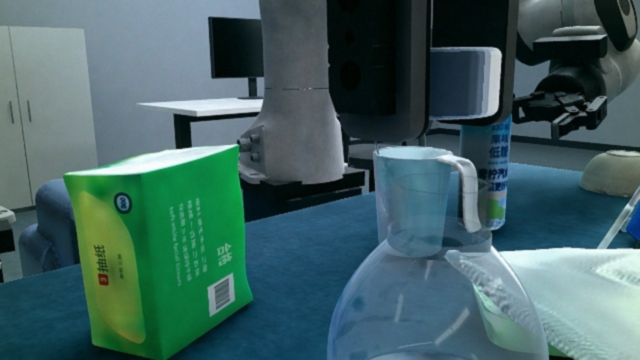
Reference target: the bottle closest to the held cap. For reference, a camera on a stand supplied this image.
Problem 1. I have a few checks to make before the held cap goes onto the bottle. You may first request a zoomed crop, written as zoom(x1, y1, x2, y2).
zoom(320, 20, 560, 260)
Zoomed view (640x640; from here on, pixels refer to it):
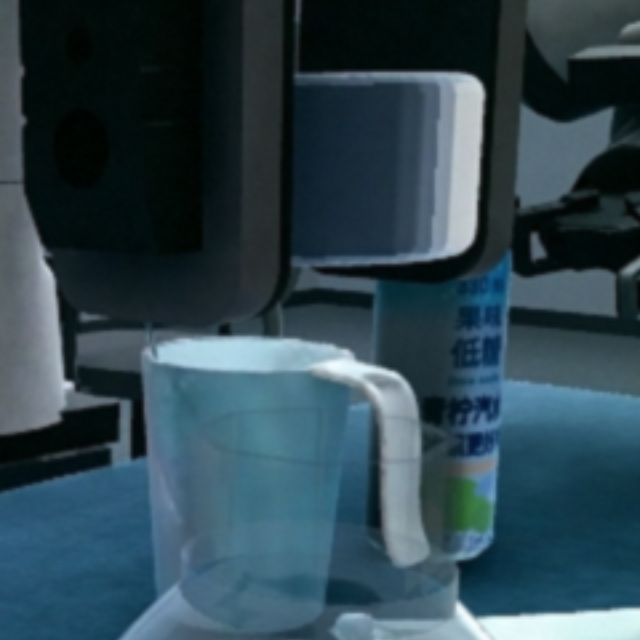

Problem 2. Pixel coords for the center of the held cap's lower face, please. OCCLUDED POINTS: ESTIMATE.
(305,249)

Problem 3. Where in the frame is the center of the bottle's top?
(321,433)

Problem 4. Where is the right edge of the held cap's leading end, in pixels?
(472,251)

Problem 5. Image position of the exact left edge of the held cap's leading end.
(145,248)

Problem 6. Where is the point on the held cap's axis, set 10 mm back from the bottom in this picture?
(309,143)

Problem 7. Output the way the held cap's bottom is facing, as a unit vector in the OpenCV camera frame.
[0.01, 0.98, 0.22]

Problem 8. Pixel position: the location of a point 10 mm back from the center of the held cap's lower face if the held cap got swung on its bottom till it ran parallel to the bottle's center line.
(309,143)

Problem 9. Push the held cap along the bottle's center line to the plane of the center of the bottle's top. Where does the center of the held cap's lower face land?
(298,422)

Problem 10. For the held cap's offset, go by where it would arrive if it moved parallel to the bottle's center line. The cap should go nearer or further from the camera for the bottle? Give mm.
Nearer, 4.7 mm.

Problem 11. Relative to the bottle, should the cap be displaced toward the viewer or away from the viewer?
Toward the viewer

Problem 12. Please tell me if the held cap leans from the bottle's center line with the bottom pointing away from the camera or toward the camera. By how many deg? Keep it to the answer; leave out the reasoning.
0.4 degrees away

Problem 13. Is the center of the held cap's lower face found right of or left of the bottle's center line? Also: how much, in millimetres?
2.2 mm left
